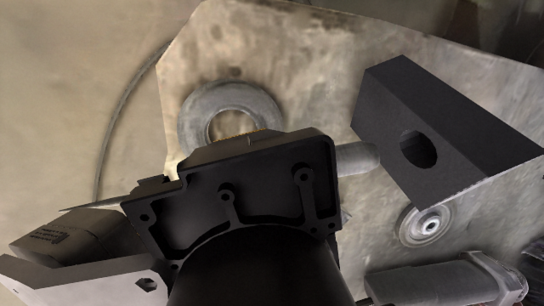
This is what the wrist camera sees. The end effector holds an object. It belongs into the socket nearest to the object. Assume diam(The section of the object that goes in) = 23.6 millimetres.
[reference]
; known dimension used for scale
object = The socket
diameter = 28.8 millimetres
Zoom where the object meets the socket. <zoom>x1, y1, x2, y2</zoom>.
<zoom>310, 50, 470, 210</zoom>
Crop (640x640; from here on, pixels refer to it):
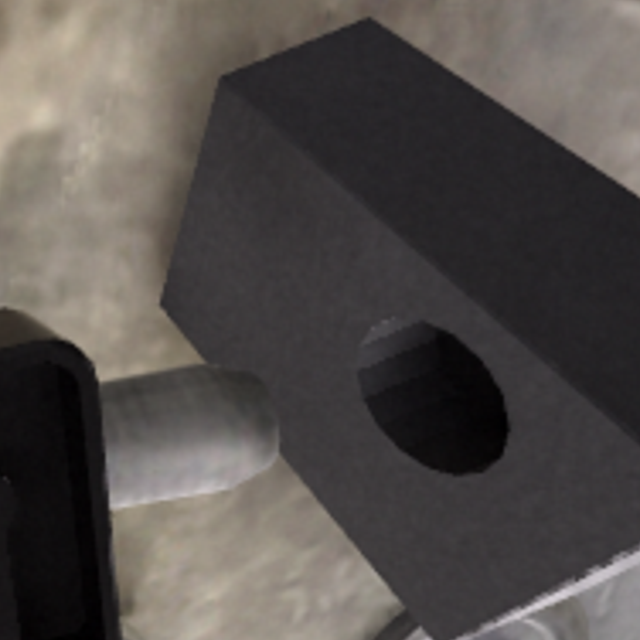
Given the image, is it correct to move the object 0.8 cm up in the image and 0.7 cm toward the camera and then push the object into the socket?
Not yet. That move goes the wrong way. Tilt the object's tail end 13° down in the image and 5° toward the camera, pivoting on its leading end. Shift the object 0.8 cm down in the image and 0.7 cm toward the camera. Then push it straight in.
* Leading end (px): (255, 418)
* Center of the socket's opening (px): (424, 397)
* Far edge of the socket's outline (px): (371, 416)
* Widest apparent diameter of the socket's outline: 183 px
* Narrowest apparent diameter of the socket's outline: 121 px
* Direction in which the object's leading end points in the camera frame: [0.98, -0.19, -0.11]
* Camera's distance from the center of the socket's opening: 16.2 cm
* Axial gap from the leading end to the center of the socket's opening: 2.4 cm
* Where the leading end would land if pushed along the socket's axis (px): (374, 368)
